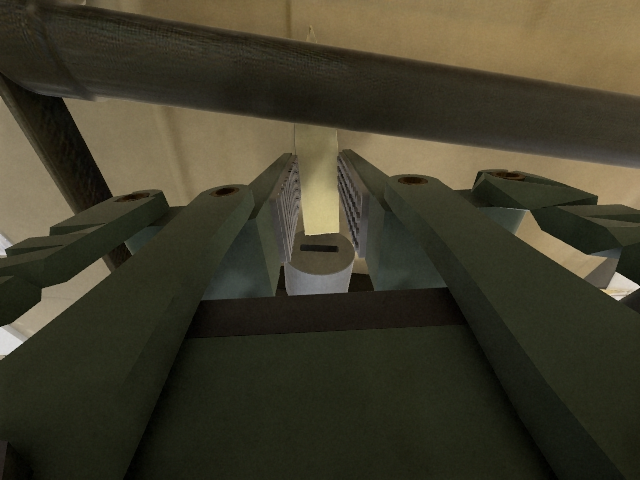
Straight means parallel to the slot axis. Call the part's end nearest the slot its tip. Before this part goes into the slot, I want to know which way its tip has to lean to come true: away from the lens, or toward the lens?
Away from the lens

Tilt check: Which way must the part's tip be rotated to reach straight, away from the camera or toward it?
The tip must be rotated 5.9° away from the camera.

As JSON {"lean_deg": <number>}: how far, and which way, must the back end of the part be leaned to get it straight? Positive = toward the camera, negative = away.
{"lean_deg": 5.9}

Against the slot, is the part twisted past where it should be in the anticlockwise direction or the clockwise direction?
anticlockwise

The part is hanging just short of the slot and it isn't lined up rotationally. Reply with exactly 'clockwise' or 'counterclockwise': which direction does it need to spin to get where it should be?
clockwise

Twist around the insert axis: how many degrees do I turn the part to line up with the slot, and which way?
6.7°, clockwise

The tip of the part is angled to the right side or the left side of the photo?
It is angled to the right side.

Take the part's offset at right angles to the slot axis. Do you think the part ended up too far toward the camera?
No

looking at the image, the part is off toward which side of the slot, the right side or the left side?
the right side

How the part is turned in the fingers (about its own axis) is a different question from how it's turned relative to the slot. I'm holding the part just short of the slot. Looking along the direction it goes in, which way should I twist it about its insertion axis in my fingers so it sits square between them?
Clockwise
